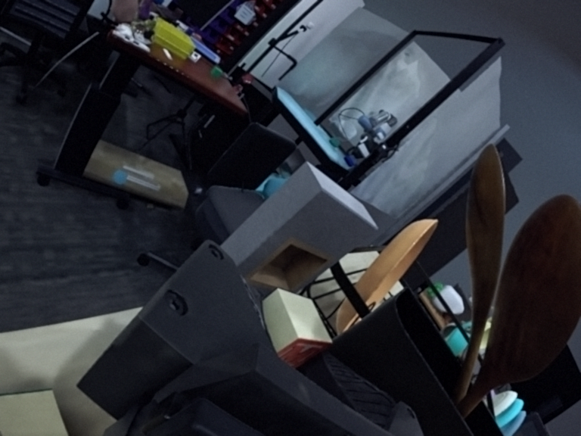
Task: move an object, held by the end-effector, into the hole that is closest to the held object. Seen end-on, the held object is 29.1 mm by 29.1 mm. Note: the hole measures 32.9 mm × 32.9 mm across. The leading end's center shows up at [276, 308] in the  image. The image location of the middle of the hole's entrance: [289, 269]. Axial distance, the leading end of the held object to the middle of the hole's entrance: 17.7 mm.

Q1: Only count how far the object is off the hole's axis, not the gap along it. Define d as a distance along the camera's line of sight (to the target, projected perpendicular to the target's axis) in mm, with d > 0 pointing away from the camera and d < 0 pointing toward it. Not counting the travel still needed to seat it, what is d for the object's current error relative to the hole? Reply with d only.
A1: 5
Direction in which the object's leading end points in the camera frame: [-0.35, -0.63, 0.69]

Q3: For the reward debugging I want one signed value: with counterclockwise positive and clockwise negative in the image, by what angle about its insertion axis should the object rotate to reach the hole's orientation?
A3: 4°

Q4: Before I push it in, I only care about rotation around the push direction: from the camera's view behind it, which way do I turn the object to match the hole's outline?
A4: Counterclockwise
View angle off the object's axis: 61°
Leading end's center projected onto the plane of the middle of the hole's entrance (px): [268, 282]

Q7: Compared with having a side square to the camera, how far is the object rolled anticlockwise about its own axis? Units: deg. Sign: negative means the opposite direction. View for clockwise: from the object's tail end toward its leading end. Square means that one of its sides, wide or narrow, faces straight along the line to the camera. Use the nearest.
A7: 33
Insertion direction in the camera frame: [-0.29, -0.69, 0.66]

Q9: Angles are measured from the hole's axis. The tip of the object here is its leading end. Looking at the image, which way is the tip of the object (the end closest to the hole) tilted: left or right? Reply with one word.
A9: left

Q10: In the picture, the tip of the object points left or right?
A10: left
